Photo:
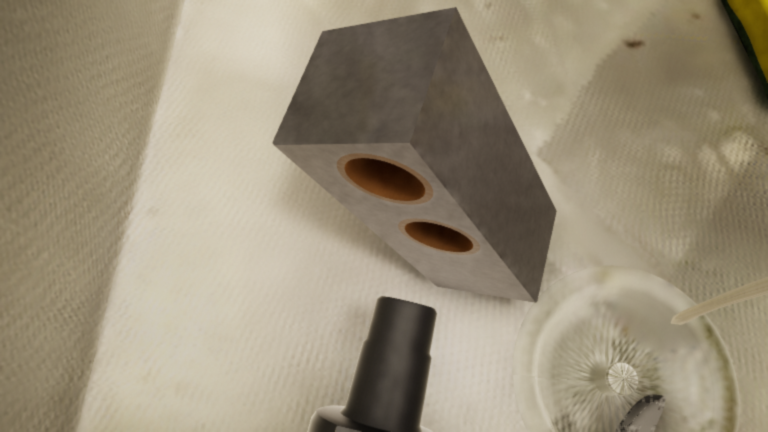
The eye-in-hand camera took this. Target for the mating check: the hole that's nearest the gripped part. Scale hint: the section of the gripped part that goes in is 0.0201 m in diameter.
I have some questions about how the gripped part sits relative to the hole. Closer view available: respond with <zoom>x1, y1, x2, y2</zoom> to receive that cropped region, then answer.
<zoom>270, 52, 650, 432</zoom>
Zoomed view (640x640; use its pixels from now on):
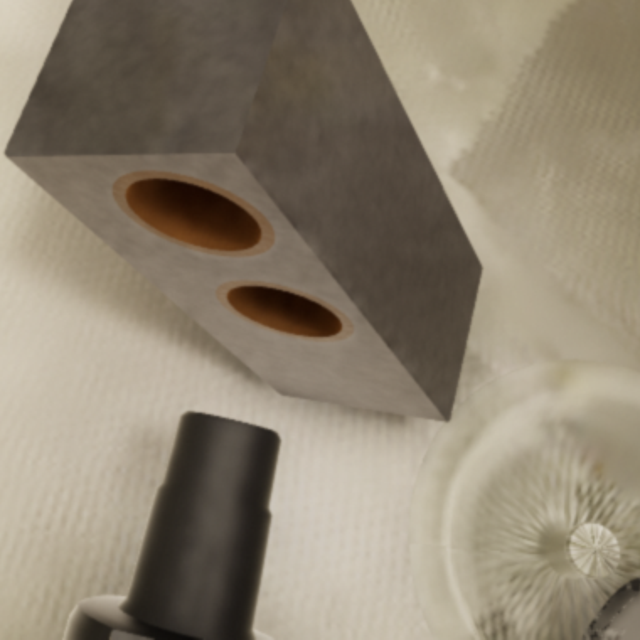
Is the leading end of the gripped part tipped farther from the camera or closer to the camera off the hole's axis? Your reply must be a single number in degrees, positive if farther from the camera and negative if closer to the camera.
-8
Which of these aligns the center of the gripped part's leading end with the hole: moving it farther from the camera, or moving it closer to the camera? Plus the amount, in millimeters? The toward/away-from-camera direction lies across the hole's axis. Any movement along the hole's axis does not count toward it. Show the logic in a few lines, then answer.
Leading end at (231, 422), hole at (283, 312)
Gap along the axis ≈ 24.1 mm
Pushed straight in, it lands at (270, 293)
Its miss has a component of 14.7 px closer to the camera
Scale that way ≈ 1.89 px/mm
Offset = 14.7 / 1.89 = 7.8 mm
Answer: Farther, 7.8 mm
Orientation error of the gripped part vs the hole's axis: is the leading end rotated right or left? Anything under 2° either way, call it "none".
Left
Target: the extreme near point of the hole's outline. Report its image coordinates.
(290, 292)
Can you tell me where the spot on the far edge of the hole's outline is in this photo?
(277, 330)
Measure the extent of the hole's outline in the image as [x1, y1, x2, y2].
[226, 285, 341, 337]
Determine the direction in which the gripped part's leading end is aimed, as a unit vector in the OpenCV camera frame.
[0.23, -0.95, 0.21]
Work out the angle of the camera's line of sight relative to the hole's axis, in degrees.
71°
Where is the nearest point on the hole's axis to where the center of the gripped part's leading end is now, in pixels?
(246, 436)
